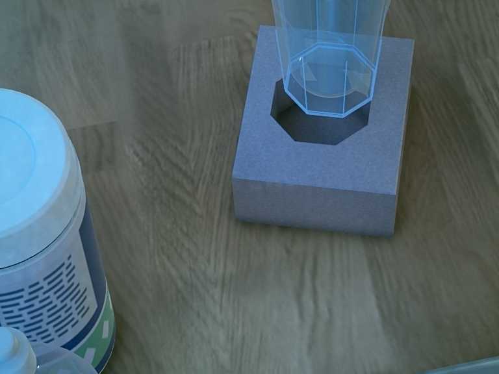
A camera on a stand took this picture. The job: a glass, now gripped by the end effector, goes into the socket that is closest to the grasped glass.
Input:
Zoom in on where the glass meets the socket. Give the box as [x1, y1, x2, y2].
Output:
[190, 0, 400, 210]
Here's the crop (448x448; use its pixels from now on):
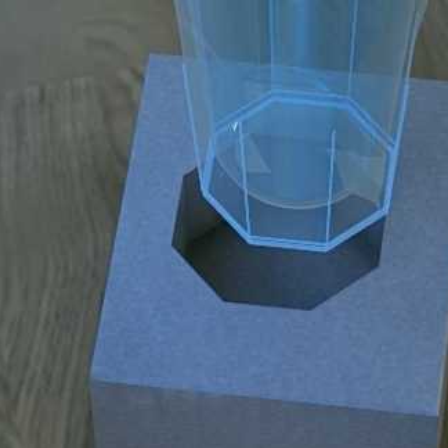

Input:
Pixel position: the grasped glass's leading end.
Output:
(299, 175)

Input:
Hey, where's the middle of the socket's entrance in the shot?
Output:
(280, 220)

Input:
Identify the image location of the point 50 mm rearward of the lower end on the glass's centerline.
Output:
(301, 73)

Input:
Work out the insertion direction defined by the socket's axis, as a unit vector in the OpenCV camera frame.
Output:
[0.04, 0.54, 0.84]

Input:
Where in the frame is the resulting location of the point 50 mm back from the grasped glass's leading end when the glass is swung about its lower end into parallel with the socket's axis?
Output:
(299, 75)

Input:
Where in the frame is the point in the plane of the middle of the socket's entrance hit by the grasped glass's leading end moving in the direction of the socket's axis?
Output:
(299, 180)

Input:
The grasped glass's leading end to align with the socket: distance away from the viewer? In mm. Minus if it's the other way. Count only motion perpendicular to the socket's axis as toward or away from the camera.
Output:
-15.1

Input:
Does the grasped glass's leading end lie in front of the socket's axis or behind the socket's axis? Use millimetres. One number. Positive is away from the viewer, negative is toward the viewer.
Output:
15.1

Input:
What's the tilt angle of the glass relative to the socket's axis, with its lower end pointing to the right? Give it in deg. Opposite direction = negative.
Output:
0

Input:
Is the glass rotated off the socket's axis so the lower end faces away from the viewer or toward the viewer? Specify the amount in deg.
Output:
toward, 1°

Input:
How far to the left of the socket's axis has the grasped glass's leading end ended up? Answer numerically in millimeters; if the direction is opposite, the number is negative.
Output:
-6.0
